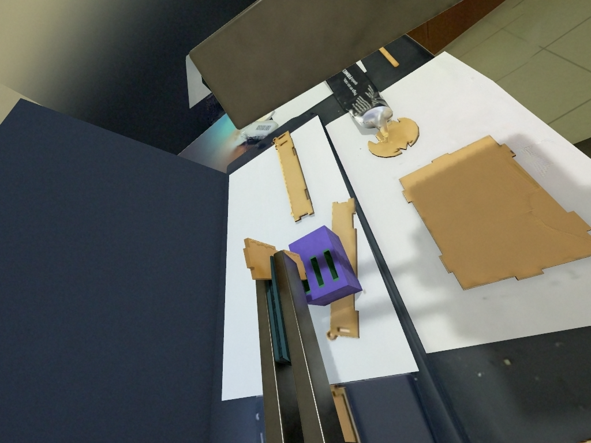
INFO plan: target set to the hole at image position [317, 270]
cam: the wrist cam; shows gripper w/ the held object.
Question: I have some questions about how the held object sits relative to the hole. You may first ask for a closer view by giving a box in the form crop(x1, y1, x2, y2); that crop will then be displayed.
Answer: crop(240, 210, 360, 330)
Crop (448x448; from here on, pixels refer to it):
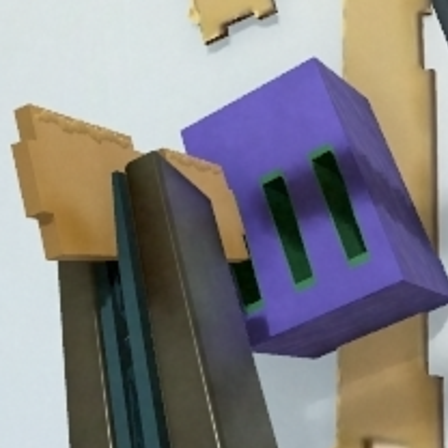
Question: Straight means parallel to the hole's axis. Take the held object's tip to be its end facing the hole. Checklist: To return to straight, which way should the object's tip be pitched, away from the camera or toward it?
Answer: The tip should be pitched 13° toward the camera.
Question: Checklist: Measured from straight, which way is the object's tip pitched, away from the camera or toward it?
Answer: The tip is pitched 13° away from the camera.
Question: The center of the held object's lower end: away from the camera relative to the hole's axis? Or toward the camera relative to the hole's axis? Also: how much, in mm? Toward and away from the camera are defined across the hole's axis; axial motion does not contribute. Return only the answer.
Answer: away, 12.3 mm
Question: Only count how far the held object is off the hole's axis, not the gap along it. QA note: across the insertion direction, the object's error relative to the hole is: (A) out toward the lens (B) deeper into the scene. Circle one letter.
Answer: B
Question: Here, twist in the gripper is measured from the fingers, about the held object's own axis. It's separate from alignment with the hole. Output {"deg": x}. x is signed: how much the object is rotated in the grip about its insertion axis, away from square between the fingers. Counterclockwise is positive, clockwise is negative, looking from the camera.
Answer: {"deg": -4}
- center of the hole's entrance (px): (288, 227)
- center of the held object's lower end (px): (233, 213)
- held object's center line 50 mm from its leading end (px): (136, 197)
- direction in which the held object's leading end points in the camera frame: [0.35, 0.24, 0.90]
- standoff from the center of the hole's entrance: 3.2 mm
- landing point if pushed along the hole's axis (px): (240, 216)
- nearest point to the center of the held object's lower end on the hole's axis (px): (281, 225)
